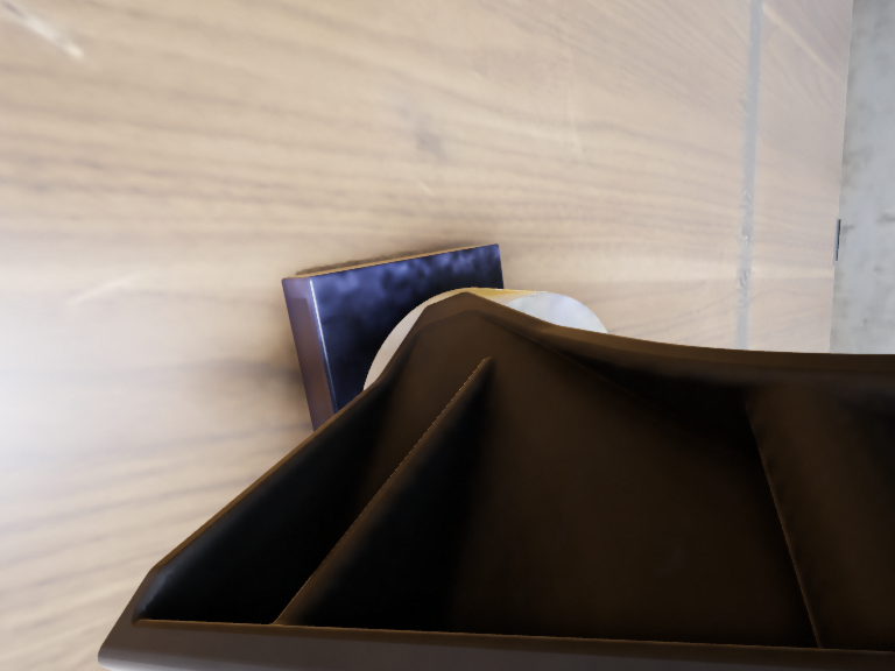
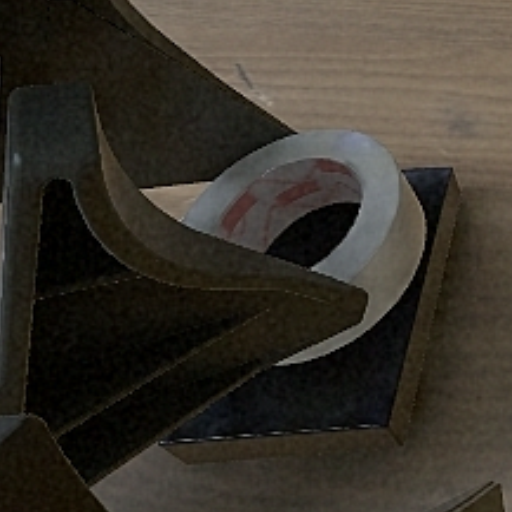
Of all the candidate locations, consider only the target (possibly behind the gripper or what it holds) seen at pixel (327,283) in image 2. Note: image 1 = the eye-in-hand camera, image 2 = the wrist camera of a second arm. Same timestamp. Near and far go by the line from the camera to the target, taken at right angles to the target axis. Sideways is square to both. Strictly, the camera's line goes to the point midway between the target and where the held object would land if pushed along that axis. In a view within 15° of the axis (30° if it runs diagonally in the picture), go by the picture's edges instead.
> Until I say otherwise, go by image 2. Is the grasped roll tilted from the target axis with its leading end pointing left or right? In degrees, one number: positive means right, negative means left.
3
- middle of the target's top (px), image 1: (441, 412)
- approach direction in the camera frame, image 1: [-0.63, -0.07, 0.77]
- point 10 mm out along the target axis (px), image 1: (463, 419)
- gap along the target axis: 10.3 mm
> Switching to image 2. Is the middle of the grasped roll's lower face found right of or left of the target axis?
right
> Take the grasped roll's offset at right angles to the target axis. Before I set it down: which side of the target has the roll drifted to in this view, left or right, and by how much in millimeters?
Right, 3.2 millimeters
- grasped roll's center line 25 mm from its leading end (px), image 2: (292, 221)
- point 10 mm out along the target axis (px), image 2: (317, 269)
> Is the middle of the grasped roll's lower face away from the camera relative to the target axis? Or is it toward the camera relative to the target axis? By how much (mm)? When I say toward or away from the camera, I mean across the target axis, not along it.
away, 1.9 mm
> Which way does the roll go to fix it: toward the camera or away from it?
Toward the camera, 1.9 mm.
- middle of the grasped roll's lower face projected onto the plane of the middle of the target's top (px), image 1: (442, 399)
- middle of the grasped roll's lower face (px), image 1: (465, 406)
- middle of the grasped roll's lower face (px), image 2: (323, 258)
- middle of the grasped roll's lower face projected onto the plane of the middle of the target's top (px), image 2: (333, 273)
